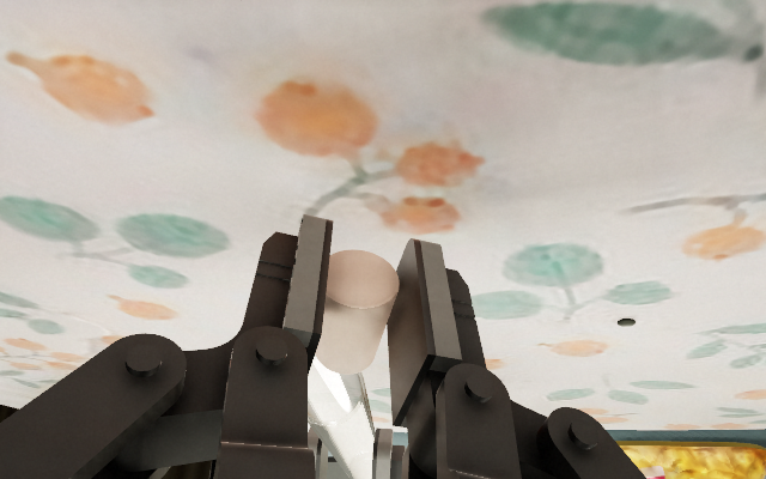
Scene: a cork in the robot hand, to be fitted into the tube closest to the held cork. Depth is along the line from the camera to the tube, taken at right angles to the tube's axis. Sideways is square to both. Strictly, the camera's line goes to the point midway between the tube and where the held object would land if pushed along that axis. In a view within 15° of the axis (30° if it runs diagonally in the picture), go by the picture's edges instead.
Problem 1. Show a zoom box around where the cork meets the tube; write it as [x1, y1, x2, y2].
[240, 200, 500, 460]
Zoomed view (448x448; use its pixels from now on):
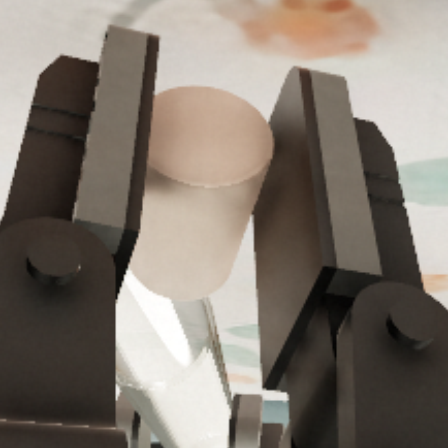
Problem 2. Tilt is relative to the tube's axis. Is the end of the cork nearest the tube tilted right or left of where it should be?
left
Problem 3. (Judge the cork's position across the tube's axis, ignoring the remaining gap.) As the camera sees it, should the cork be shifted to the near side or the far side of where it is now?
the near side
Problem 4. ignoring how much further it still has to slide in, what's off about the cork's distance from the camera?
it's too far
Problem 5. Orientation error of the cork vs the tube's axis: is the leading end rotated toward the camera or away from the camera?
Toward
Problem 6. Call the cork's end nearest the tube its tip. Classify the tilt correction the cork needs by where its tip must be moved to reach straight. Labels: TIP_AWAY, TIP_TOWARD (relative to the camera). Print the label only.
TIP_AWAY
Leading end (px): (179, 258)
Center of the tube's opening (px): (152, 323)
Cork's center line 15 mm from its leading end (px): (192, 192)
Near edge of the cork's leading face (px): (201, 300)
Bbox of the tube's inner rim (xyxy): [96, 269, 207, 380]
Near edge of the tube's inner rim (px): (170, 377)
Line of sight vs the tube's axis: 15°
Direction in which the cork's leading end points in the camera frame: [-0.16, 0.74, 0.65]
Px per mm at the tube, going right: 6.5
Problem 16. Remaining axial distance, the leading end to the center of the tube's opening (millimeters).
Unclear when looking along the axis: probably 0 to 14 mm. A side view would settle it.
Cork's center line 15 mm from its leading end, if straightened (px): (170, 226)
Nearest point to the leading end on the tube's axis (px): (145, 308)
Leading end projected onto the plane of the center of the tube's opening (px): (184, 276)
